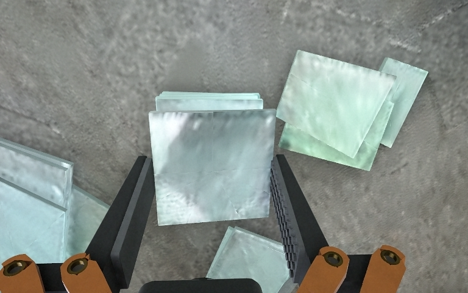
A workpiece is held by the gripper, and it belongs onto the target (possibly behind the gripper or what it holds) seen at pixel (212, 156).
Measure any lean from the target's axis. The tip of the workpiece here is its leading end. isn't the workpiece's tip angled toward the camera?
yes
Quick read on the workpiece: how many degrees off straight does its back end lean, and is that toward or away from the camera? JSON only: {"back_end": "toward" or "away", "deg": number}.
{"back_end": "away", "deg": 3}
